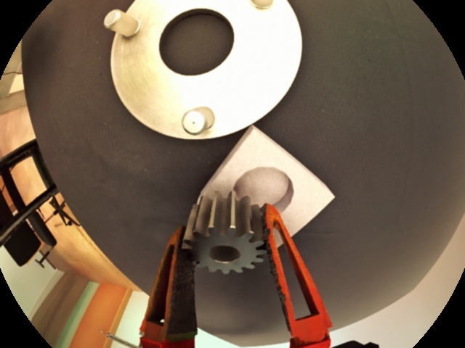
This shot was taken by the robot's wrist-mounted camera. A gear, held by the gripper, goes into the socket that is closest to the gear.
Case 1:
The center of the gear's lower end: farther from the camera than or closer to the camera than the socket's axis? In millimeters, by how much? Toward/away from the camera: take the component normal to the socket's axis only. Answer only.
Farther, 2 mm
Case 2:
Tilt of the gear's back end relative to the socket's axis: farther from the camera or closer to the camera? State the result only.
Farther
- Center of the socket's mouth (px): (263, 195)
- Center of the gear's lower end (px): (226, 219)
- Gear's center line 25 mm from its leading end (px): (224, 254)
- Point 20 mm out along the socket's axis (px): (267, 213)
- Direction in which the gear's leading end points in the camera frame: [0.01, -0.49, 0.87]
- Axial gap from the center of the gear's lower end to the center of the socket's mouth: 22 mm
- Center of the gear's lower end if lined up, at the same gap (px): (267, 215)
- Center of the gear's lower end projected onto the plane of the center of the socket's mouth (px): (228, 198)
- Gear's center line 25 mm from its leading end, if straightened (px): (222, 251)
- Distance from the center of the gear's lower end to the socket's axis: 24 mm
